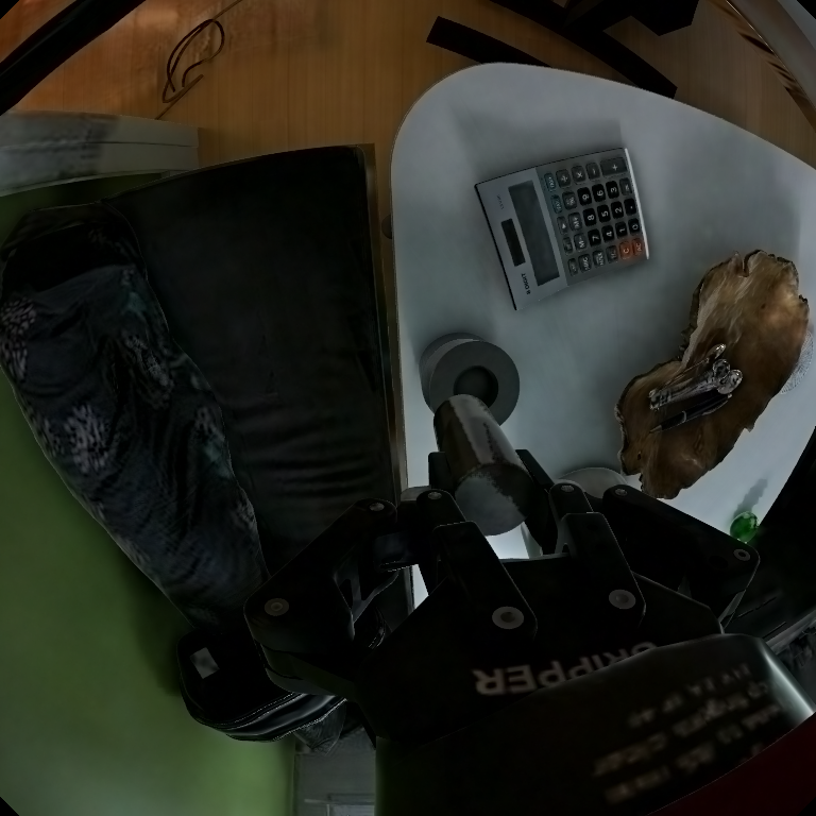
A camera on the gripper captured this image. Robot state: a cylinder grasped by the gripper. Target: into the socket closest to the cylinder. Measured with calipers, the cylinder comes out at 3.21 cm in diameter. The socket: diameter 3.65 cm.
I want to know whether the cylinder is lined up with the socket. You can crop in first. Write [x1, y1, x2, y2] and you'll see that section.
[310, 330, 580, 600]
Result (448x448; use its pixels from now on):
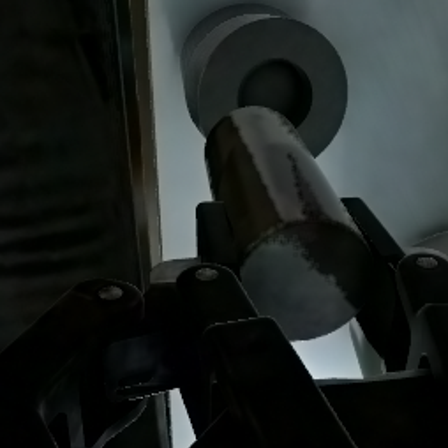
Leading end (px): [252, 152]
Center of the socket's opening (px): [275, 97]
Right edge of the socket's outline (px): [312, 97]
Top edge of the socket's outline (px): [276, 58]
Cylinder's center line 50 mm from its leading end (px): [279, 220]
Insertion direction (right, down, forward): [-0.14, -0.23, 0.96]
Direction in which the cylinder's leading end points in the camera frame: [-0.01, -0.32, 0.95]
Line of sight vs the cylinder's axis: 22°
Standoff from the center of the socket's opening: 79.9 mm
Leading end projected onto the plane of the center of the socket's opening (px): [203, 105]
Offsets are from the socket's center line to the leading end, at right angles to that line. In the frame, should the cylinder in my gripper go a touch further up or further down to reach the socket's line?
up
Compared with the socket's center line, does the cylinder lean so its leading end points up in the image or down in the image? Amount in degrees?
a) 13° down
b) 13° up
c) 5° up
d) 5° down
c
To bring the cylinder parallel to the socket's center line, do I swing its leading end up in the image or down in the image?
Down
